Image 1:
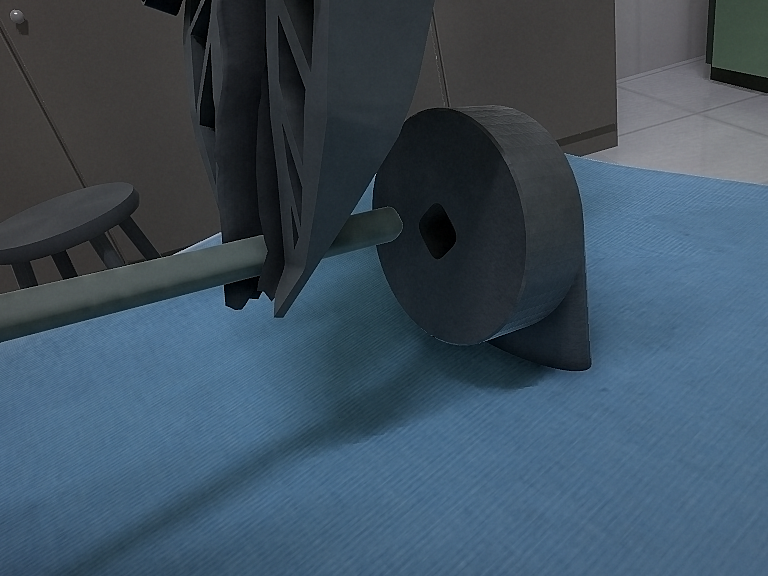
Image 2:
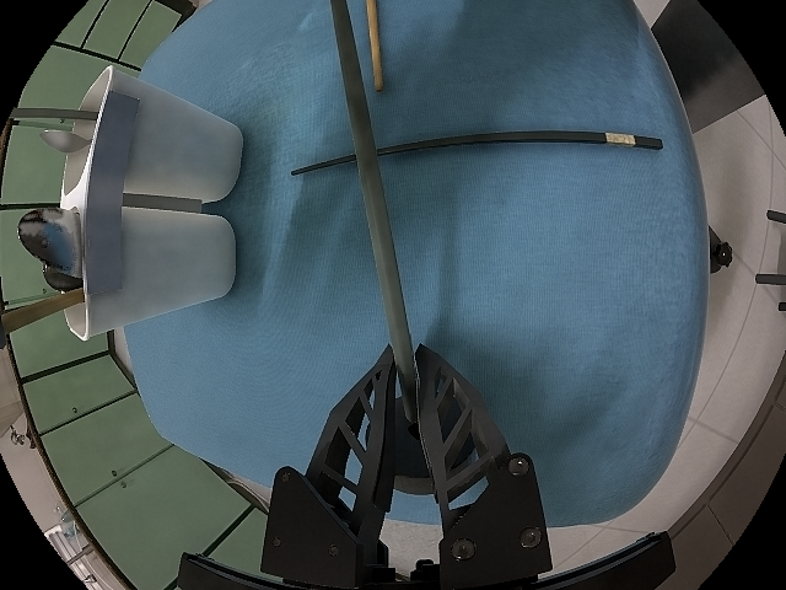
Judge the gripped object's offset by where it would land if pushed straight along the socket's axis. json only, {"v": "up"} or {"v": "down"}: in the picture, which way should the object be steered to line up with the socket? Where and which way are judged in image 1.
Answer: {"v": "down"}

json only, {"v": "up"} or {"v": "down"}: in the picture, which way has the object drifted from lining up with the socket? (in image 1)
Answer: {"v": "up"}

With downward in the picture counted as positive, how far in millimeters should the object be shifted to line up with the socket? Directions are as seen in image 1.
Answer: +3.8 mm

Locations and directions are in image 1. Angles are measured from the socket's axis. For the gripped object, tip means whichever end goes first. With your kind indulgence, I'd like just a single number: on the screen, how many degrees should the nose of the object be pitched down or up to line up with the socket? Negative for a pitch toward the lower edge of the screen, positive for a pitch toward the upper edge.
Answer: -3°

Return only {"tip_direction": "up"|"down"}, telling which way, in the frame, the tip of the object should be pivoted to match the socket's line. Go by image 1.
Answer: {"tip_direction": "down"}

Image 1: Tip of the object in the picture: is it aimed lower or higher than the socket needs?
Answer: higher

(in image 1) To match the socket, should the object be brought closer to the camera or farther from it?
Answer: Farther
